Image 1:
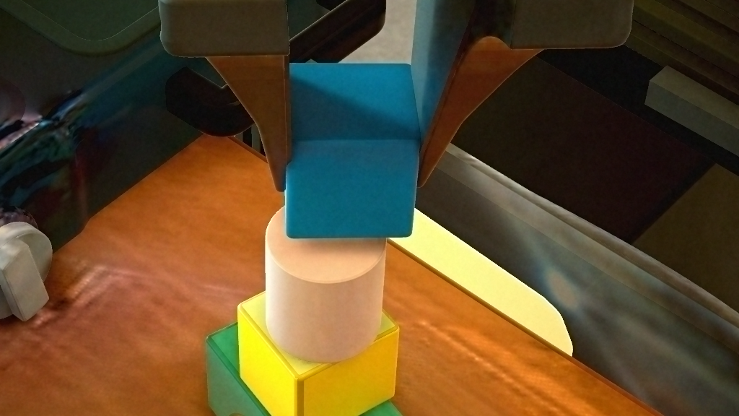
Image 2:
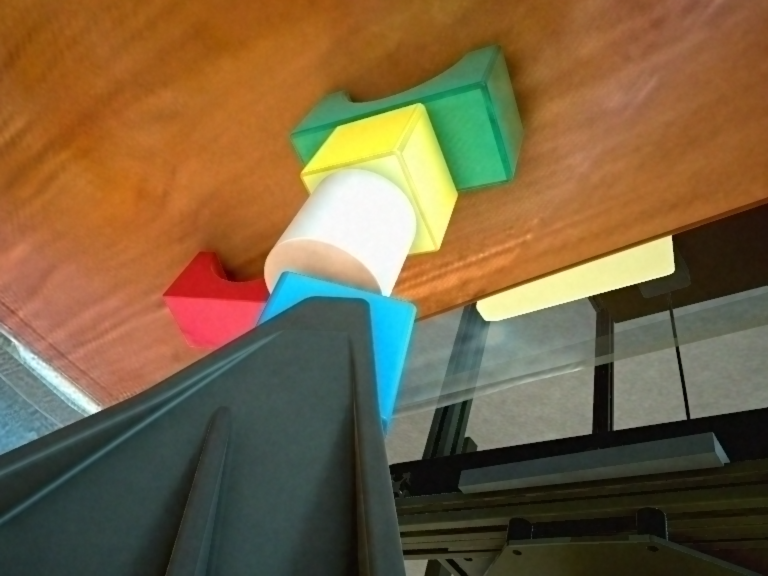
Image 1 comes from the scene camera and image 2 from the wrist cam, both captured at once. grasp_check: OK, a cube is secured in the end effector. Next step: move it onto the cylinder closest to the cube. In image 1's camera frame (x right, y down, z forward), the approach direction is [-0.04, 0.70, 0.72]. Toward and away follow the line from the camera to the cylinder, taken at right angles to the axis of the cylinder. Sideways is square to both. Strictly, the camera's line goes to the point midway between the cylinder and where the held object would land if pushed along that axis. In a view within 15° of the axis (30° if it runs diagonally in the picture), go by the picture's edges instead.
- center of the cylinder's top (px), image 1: (326, 236)
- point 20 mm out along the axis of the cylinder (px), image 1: (328, 176)
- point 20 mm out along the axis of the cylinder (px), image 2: (286, 354)

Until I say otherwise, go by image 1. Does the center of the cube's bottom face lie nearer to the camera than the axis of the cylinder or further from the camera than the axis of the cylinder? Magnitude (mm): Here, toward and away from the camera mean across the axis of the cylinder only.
further, 8 mm

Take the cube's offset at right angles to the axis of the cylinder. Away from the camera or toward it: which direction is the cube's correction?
Toward the camera.
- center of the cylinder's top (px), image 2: (322, 290)
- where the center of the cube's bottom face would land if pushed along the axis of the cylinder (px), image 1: (345, 213)
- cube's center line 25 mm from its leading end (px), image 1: (349, 113)
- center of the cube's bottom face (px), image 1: (346, 197)

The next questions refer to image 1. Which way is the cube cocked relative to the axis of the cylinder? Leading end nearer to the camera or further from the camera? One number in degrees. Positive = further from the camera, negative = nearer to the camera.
-5

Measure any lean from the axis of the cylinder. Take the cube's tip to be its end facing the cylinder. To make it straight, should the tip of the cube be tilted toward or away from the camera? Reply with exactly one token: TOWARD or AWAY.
AWAY
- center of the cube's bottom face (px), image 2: (342, 332)
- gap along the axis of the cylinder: 5 mm
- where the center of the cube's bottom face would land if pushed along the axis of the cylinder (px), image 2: (350, 315)

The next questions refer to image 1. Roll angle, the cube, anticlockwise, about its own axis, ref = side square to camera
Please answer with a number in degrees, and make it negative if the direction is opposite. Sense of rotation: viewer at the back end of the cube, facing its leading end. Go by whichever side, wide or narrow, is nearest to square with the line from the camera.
4

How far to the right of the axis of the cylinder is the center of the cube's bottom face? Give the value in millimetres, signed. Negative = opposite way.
4

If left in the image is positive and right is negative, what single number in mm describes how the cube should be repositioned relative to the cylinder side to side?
+4 mm

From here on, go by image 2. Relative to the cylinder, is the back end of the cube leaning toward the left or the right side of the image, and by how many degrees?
Toward the right side, 5 degrees
